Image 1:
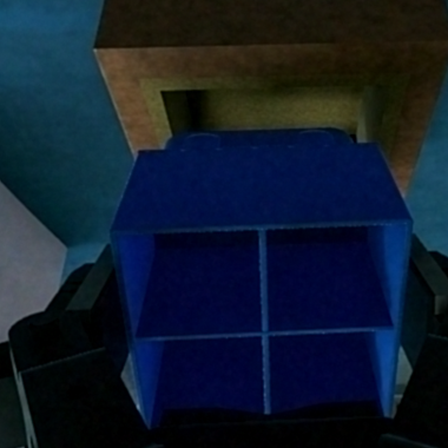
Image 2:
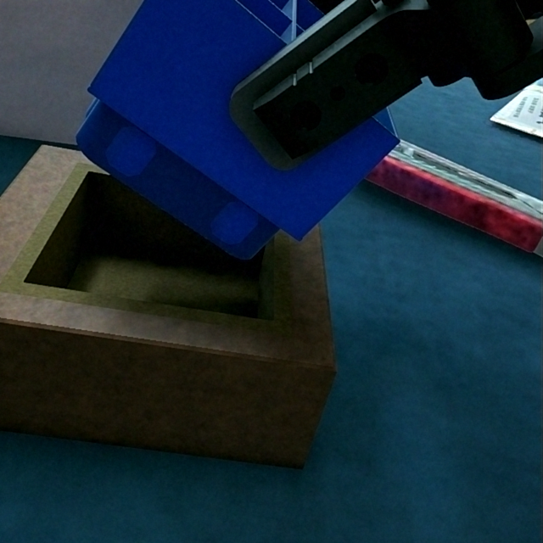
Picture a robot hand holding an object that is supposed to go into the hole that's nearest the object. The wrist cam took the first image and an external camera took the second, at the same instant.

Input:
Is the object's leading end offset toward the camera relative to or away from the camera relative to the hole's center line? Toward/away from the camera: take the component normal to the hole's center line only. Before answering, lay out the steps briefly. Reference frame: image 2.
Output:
Image 2: leading end at (182, 163), hole at (169, 236)
Image 1: leading end at (260, 212), hole at (276, 153)
Let g be the gap along the axis, d the offset away from image 2's camera, and s the offset to the right in image 2
s ≈ 1.4 mm
In image 2 it looks 22.4 mm out along the axis: 0.84 g + 0.54 d = 22.4
In image 1 it looks -5.5 mm across the axis (right is positive): -1.0 d - 0.08 s = -5.5
Solving: g = 23.2 mm, d = 5.4 mm
So: away
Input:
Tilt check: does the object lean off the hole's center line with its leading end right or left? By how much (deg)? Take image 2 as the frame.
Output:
28° left
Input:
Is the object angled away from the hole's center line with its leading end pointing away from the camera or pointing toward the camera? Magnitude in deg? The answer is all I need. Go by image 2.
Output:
5° away
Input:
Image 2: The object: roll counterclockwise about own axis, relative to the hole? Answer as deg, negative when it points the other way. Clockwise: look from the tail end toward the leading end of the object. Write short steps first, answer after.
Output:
Across its leading end, its midline runs from (98, 103) to (257, 216)
Matched to the hole, that would run from (97, 104) to (257, 215)
So it's rolled about 1° clockwise
So: -1
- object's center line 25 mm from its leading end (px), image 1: (262, 261)
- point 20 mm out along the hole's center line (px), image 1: (277, 204)
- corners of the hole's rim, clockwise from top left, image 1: (159, 90), (390, 84), (364, 201), (190, 205)
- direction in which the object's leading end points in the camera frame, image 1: [-0.05, -0.44, 0.90]
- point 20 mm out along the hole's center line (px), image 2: (175, 180)
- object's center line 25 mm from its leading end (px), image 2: (231, 101)
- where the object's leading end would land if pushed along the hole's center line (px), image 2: (174, 228)
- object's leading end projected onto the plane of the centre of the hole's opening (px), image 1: (260, 152)
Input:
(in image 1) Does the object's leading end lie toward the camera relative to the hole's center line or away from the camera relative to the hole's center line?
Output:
toward
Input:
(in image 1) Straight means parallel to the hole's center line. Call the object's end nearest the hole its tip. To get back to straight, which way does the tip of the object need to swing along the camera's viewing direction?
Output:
Toward the camera
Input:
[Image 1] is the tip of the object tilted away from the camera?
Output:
yes
